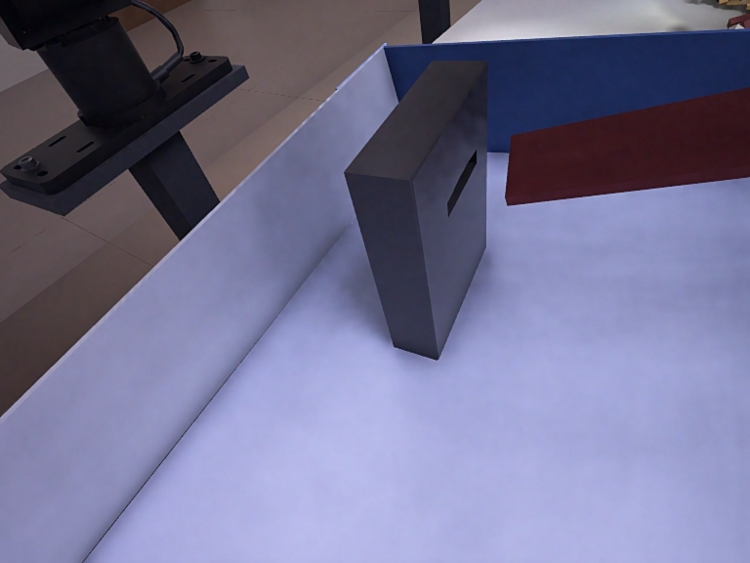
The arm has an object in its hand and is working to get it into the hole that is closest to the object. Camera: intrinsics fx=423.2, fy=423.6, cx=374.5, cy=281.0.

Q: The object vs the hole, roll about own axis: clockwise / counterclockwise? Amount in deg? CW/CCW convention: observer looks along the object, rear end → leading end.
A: Counterclockwise, 10°
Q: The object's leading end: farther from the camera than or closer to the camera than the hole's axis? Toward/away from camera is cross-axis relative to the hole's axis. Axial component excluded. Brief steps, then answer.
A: Leading end at (509, 169), hole at (463, 180)
Gap along the axis ≈ 12.8 mm
Pushed straight in, it lands at (469, 165)
Its miss has a component of 4.1 px farther from the camera
Scale that way ≈ 0.83 px/mm
Offset = 4.1 / 0.83 = 4.9 mm
Answer: Farther
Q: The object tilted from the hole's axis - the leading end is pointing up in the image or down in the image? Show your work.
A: Leading end at (509, 169)
50 mm back along its center line: (706, 136)
If it were straight, that would be at (698, 188)
The difference has a component of 54.3 px up in the image
At about 4.09 px/mm, that's 54.3 / 4.09 = 13.3 mm
Its rear end leans asin(13.3 / 50) = 15° that way, so its leading end points down in the image
Answer: Down
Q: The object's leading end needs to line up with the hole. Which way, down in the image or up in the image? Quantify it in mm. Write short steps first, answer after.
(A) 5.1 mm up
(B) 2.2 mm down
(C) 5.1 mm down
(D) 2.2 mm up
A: Leading end at (509, 169), hole at (463, 180)
Gap along the axis ≈ 12.8 mm
Pushed straight in, it lands at (469, 165)
Its miss has a component of 16.2 px up in the image
Scale that way ≈ 3.19 px/mm
Offset = 16.2 / 3.19 = 5.1 mm
Answer: C
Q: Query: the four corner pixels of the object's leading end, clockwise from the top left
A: (510, 134), (513, 144), (507, 206), (504, 197)
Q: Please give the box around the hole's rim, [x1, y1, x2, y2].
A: [447, 148, 476, 217]
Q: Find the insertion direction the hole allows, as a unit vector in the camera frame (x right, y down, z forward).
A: [-0.88, -0.22, 0.42]
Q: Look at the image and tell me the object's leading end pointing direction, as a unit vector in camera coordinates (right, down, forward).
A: [-0.88, 0.04, 0.48]
